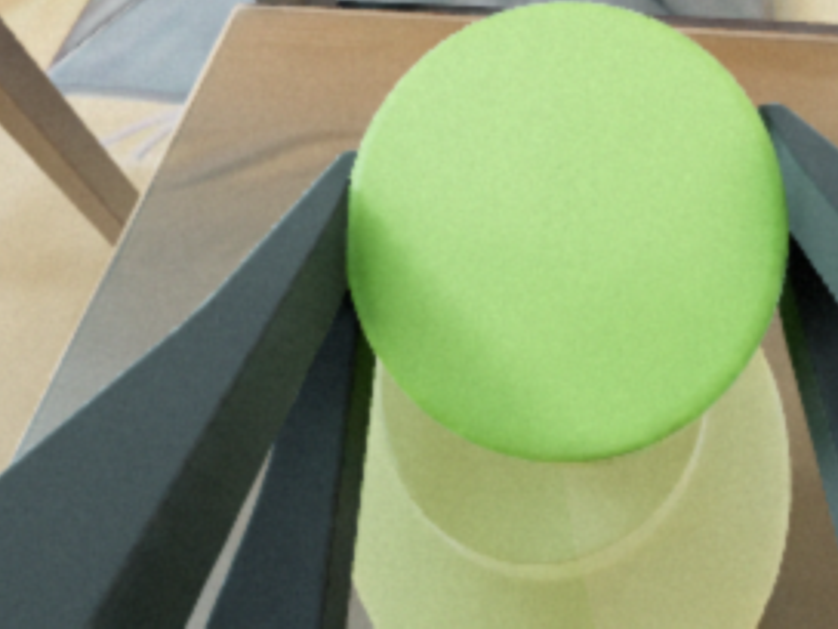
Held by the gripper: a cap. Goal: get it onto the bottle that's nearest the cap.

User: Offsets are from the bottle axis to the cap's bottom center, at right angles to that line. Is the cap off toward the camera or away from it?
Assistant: away
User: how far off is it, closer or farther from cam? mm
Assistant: farther, 10.2 mm
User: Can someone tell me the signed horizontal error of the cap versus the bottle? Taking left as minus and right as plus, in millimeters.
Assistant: +6.9 mm
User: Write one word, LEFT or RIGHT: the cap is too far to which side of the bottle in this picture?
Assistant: RIGHT
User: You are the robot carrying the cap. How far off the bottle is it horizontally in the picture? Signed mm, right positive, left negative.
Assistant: +6.9 mm
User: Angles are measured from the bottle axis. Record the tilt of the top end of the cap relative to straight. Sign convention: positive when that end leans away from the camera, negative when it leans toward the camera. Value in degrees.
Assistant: -11°
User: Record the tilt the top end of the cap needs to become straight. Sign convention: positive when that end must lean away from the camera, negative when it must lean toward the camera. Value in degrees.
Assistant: 11°
